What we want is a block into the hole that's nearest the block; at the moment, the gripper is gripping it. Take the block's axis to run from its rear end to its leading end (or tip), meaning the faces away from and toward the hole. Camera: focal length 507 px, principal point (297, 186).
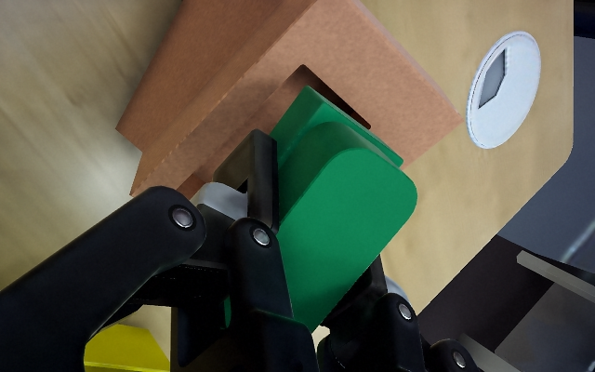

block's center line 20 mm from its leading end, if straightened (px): (288, 234)
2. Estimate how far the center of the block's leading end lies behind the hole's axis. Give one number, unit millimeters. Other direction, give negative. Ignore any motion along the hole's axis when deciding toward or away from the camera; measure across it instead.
+0.2
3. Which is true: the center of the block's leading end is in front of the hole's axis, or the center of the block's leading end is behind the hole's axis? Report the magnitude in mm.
0.2 mm behind
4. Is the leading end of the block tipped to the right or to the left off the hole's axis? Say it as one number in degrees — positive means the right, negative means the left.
-9
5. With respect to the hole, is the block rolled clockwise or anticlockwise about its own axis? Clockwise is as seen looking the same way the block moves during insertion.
anticlockwise
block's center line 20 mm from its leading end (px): (298, 222)
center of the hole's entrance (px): (270, 159)
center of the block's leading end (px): (283, 192)
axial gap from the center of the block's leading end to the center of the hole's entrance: 19.4 mm
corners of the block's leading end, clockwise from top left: (306, 83), (381, 139), (265, 285), (186, 246)
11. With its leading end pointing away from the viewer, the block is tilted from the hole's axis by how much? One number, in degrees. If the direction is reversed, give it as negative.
+10
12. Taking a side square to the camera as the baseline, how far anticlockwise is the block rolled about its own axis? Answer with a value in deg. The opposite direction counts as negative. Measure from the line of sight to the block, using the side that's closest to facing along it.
+30
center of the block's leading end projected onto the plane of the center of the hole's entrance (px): (280, 159)
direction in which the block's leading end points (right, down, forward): [-0.22, -0.41, 0.88]
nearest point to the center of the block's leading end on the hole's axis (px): (273, 193)
